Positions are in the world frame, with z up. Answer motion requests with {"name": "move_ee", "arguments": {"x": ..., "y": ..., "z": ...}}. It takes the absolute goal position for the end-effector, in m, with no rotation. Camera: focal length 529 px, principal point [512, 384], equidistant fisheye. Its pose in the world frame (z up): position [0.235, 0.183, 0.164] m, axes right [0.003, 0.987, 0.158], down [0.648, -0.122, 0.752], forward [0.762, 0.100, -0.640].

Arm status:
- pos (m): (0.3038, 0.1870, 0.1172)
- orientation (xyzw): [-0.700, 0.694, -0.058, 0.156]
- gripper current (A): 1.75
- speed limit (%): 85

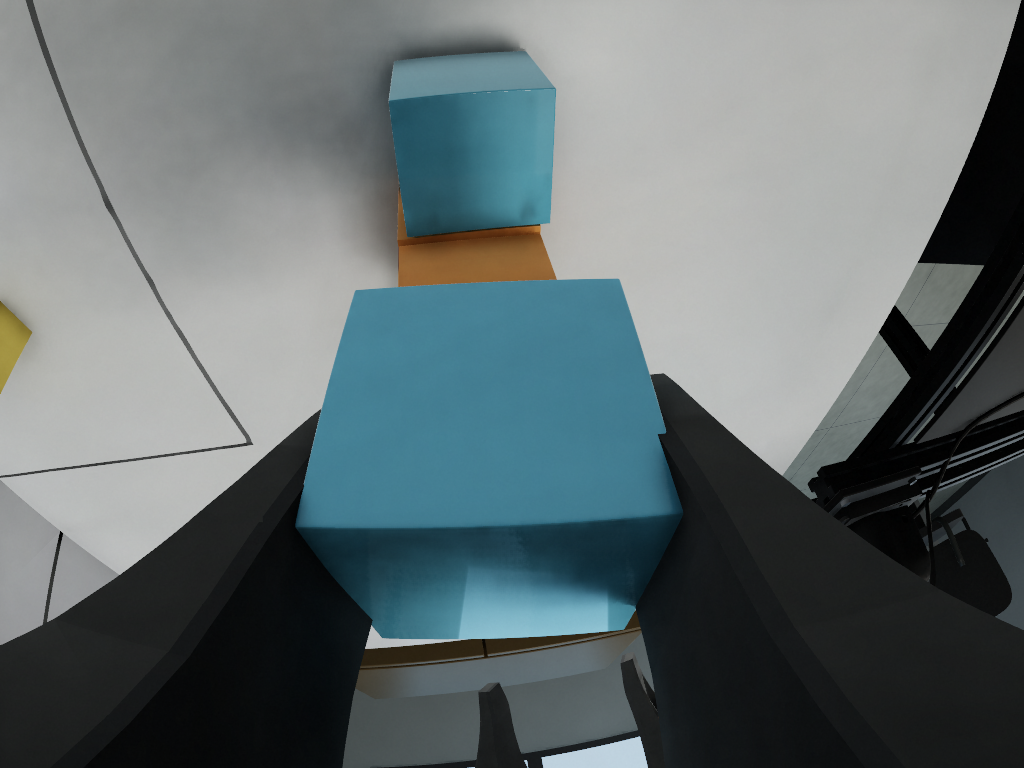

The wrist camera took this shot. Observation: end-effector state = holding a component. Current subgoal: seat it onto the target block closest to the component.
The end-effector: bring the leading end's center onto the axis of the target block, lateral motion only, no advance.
{"name": "move_ee", "arguments": {"x": 0.2951, "y": 0.1915, "z": 0.1172}}
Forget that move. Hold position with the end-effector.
{"name": "move_ee", "arguments": {"x": 0.3038, "y": 0.1870, "z": 0.1172}}
